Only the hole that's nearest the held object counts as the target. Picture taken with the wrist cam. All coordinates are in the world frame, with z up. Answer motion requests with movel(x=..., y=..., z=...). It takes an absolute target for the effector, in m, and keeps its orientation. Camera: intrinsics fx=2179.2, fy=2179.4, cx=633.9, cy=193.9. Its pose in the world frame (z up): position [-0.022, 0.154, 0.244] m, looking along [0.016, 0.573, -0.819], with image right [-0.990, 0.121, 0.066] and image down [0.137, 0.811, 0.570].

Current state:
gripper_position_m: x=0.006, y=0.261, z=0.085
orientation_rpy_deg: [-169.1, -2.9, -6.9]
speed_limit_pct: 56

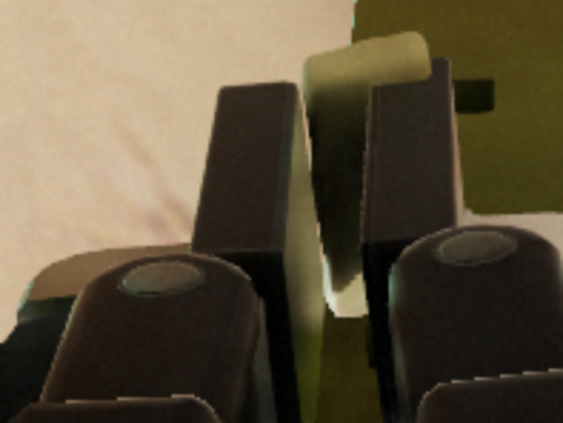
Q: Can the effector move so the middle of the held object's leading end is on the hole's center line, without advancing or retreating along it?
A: movel(x=0.002, y=0.262, z=0.085)
